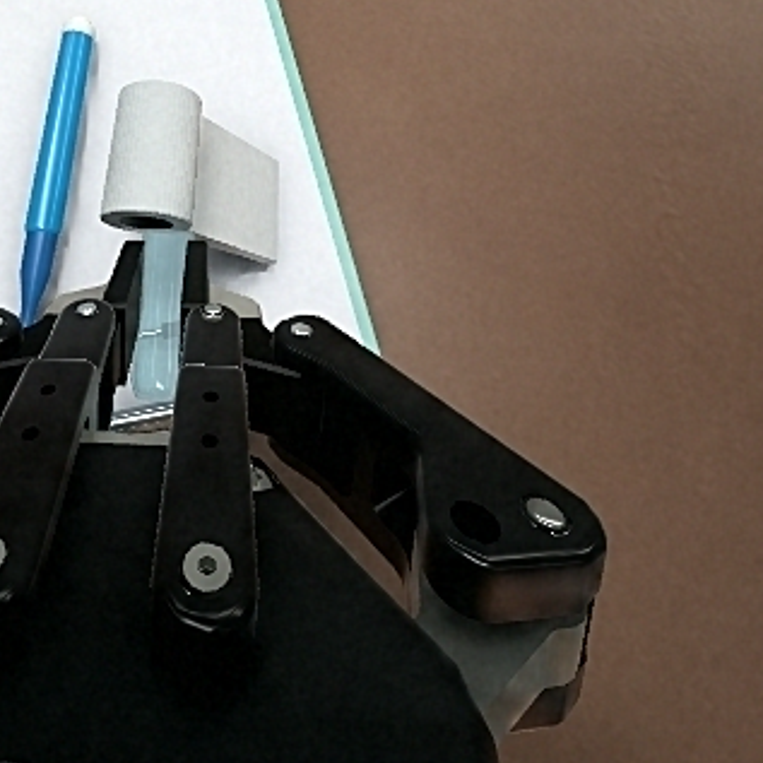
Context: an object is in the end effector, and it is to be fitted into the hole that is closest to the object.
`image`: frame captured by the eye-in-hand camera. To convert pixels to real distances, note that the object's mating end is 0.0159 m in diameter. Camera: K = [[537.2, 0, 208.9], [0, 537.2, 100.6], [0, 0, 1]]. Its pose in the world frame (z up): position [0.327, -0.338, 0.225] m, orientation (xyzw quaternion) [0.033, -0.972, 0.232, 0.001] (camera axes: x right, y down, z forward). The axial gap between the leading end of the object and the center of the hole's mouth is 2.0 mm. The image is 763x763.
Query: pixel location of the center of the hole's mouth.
[146, 223]
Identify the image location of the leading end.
[169, 231]
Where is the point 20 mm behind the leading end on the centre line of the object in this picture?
[164, 301]
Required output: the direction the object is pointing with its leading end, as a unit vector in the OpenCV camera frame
[0.05, -0.95, 0.32]
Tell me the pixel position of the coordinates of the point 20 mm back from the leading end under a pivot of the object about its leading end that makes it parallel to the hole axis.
[162, 300]
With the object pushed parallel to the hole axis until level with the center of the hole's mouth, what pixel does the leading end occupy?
[169, 225]
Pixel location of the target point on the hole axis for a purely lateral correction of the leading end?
[145, 229]
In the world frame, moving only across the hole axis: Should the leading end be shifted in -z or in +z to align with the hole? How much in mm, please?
Unclear from this view: probably between 7.0 mm -z and 5.0 mm +z. I'd look again from closer, or from another side.
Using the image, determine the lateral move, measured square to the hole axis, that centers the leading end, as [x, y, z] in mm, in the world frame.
[7.3, 0.0, 0.5]
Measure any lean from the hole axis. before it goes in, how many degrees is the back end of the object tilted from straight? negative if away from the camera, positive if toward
-8°
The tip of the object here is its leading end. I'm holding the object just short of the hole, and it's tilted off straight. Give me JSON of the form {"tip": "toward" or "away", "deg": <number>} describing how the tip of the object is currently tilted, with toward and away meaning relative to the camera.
{"tip": "toward", "deg": 8}
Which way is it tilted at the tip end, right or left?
left
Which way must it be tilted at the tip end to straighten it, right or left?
right
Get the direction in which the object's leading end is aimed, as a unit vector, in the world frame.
[0.02, -0.99, 0.14]
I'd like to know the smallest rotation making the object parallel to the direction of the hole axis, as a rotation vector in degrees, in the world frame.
[8, 0, -1]
